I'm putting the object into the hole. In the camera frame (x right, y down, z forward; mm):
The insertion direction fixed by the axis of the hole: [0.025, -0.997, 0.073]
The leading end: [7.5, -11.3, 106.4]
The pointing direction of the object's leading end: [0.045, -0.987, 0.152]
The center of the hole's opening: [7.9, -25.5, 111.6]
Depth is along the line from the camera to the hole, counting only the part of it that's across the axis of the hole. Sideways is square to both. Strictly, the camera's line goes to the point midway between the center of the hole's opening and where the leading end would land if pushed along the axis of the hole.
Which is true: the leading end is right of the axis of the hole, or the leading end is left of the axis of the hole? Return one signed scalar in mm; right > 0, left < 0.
0
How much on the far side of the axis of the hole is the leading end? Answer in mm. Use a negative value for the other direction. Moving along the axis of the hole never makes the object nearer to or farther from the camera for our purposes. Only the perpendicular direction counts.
-4
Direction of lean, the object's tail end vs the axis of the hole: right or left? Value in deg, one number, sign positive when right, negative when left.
-1
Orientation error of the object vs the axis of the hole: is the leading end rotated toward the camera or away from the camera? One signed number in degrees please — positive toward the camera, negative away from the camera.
-5
